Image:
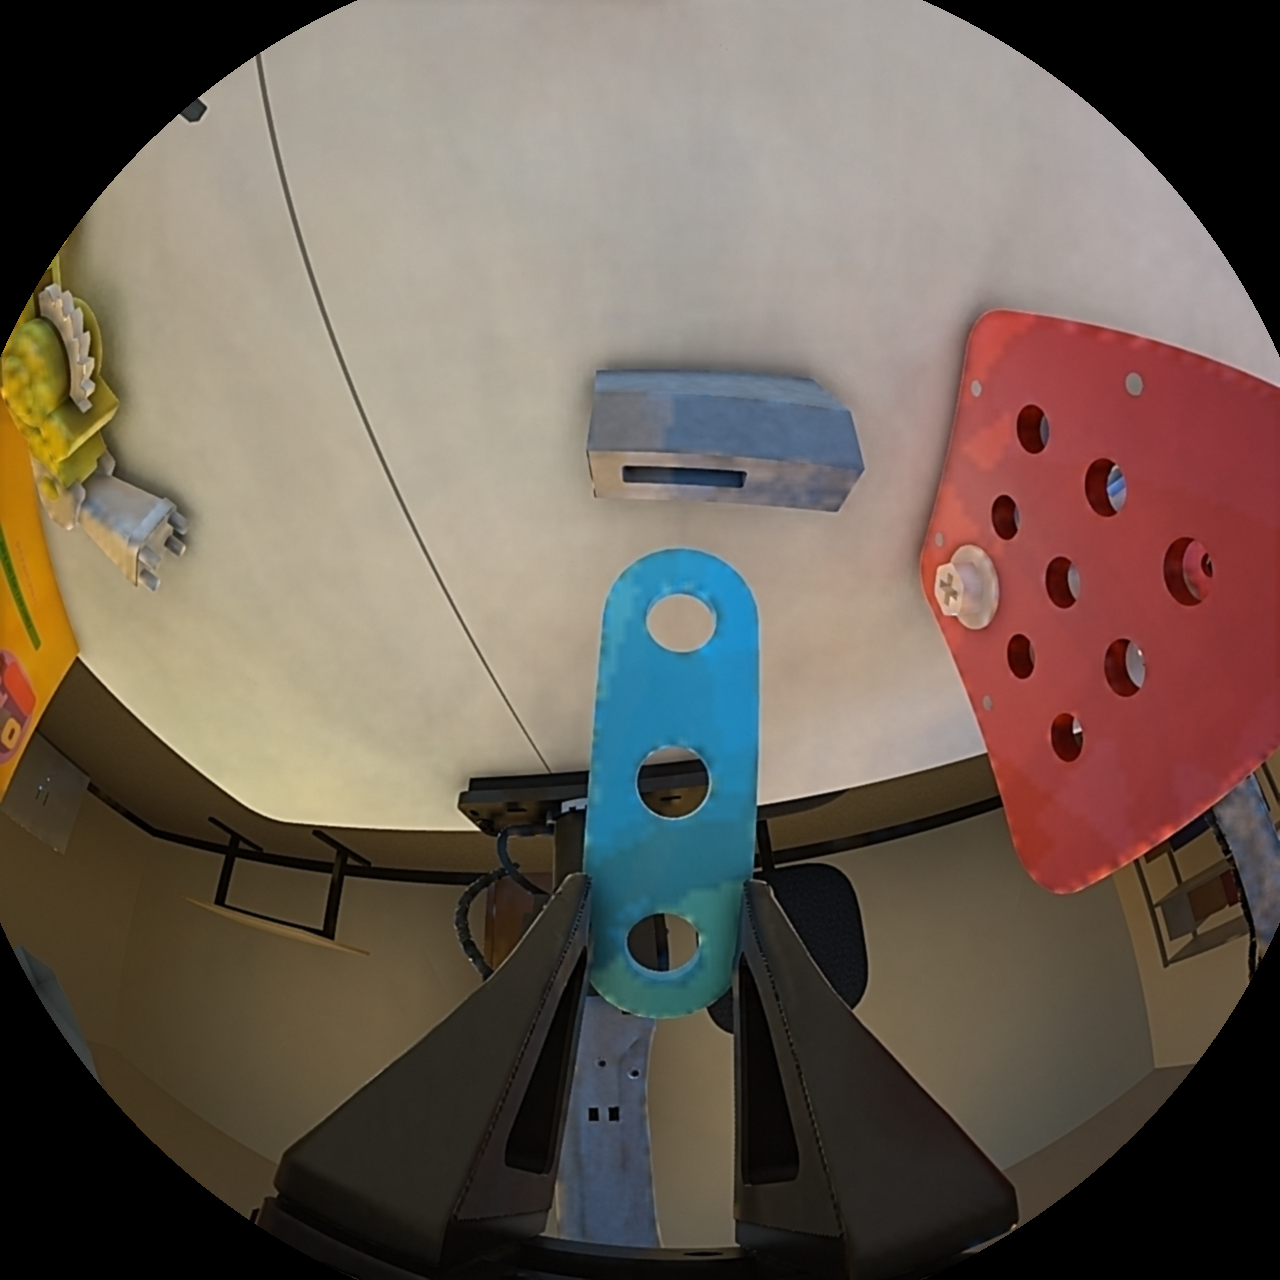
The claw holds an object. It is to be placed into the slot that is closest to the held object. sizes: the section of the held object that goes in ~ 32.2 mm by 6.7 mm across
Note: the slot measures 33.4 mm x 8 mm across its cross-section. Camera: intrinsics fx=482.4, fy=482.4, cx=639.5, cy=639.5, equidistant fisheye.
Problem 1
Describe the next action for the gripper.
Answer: Shift the object 5 mm farther from the camera. Then slide it straight in.
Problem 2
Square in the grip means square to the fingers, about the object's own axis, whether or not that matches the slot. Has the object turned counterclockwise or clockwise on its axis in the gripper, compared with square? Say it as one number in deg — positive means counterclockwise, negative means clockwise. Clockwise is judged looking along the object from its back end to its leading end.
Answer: -1.1
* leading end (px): [683, 553]
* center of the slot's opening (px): [684, 476]
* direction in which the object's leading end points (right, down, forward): [0.06, -0.95, 0.30]
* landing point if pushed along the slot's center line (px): [683, 465]
